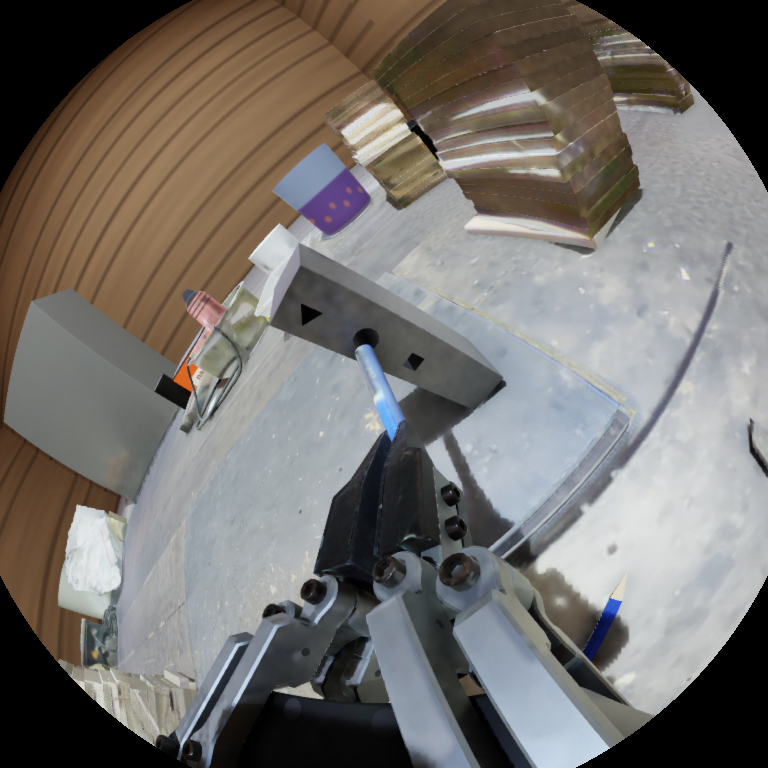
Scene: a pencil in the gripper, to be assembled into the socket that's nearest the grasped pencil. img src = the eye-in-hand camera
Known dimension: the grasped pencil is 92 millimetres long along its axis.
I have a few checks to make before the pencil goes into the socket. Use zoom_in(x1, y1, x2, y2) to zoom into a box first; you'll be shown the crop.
zoom_in(320, 310, 420, 410)
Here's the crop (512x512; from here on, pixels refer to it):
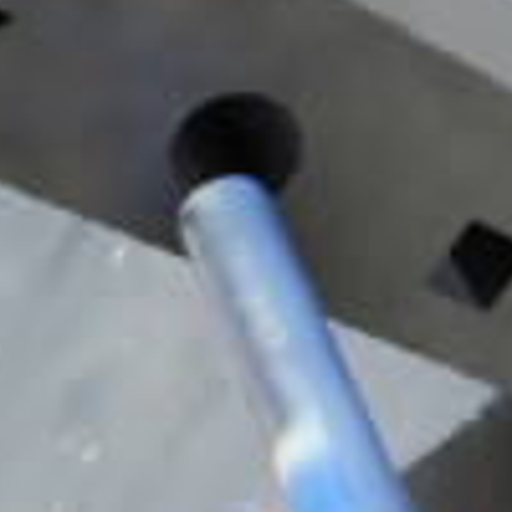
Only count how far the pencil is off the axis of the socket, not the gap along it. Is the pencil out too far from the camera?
Yes
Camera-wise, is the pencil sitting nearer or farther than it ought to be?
farther
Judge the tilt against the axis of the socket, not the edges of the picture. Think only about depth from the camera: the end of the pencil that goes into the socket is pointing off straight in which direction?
Toward the camera
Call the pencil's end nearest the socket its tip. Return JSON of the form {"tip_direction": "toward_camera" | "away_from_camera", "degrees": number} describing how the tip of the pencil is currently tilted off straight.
{"tip_direction": "toward_camera", "degrees": 14.3}
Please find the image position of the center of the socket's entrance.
(236, 154)
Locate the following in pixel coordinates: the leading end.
(223, 211)
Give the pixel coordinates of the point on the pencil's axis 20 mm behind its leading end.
(298, 383)
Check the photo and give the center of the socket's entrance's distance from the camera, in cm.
13.2 cm
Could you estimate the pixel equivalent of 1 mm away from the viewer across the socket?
9.7
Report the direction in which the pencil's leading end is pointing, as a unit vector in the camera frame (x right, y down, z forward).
[-0.34, -0.75, 0.56]
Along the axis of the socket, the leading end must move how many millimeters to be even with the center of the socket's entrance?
1.7 mm
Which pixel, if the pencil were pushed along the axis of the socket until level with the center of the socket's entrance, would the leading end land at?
(219, 201)
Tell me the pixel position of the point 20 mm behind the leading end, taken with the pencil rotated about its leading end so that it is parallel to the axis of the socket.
(279, 344)
